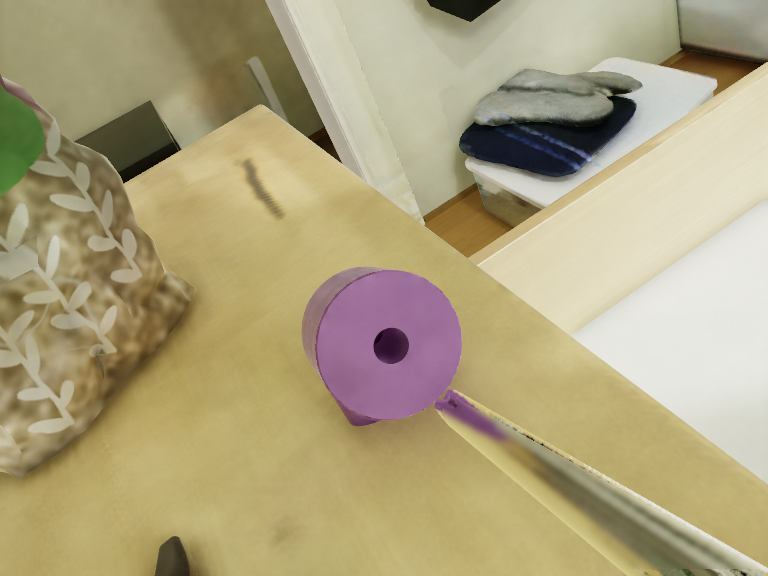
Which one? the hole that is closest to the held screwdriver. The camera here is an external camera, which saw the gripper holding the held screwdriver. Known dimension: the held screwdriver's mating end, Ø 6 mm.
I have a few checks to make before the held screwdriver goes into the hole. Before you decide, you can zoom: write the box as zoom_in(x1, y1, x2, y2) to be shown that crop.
zoom_in(340, 310, 550, 520)
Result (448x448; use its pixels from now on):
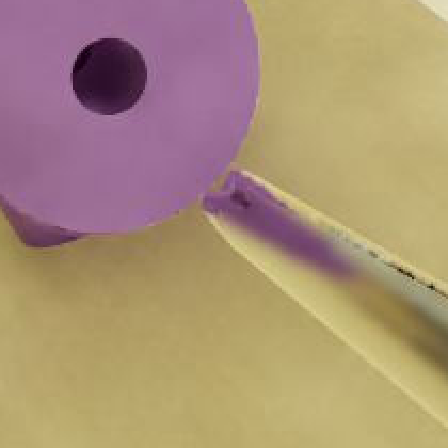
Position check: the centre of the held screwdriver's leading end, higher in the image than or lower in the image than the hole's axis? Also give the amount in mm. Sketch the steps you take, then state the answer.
Leading end at [225, 197], hole at [109, 76]
Gap along the axis ≈ 25.3 mm
Pushed straight in, it lands at [149, 143]
Its miss has a component of 68.4 px down in the image
Scale that way ≈ 9.31 px/mm
Offset = 68.4 / 9.31 = 7.3 mm
Answer: Lower, 7.3 mm
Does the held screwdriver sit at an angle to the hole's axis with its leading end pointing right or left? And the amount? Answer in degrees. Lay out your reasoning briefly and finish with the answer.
Leading end at [225, 197]
30 mm back along its center line: [321, 263]
If it were straight, that would be at [365, 296]
The difference has a component of 43.5 px left
At about 13.67 px/mm, that's 43.5 / 13.67 = 3.2 mm
Its tail end leans asin(3.2 / 30) = 6° that way, so its leading end points right
Answer: Right, 6°
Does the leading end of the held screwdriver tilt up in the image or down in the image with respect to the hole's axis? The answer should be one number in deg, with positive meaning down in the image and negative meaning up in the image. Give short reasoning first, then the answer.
Leading end at [225, 197]
30 mm back along its center line: [321, 263]
If it were straight, that would be at [365, 296]
The difference has a component of 35.5 px up in the image
At about 14.39 px/mm, that's 35.5 / 14.39 = 2.5 mm
Its tail end leans asin(2.5 / 30) = 5° that way, so its leading end points down in the image
Answer: 5
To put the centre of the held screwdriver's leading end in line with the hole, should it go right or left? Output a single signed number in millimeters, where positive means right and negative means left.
-4.5
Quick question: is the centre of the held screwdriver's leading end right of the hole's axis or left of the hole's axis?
Right
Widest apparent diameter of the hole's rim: 78 px
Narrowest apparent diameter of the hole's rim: 74 px
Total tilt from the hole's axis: 8°
